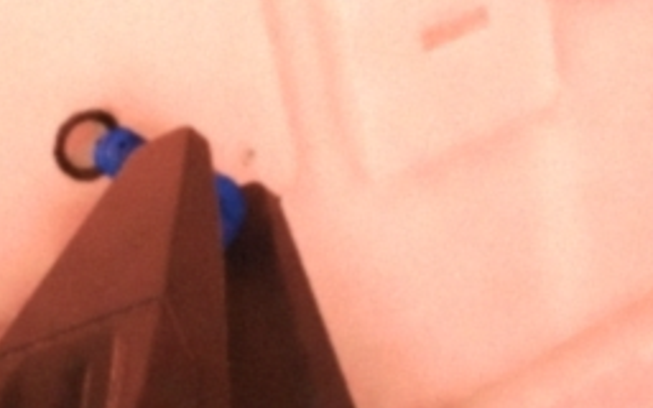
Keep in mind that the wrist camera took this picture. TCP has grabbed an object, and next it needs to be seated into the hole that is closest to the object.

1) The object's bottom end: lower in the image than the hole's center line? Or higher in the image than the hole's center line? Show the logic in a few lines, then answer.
Leading end at [115, 150], hole at [88, 145]
Gap along the axis ≈ 18.8 mm
Pushed straight in, it lands at [76, 119]
Its miss has a component of 27.6 px up in the image
Scale that way ≈ 5.52 px/mm
Offset = 27.6 / 5.52 = 5.0 mm
Answer: Higher
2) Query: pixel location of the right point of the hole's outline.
[112, 142]
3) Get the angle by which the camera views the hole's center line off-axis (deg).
26 degrees
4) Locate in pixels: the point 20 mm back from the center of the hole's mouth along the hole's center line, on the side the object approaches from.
[131, 181]
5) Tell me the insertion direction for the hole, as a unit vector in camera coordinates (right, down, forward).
[-0.40, -0.15, 0.91]
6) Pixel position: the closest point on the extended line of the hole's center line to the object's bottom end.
[128, 178]
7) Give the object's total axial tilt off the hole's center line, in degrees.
6 degrees
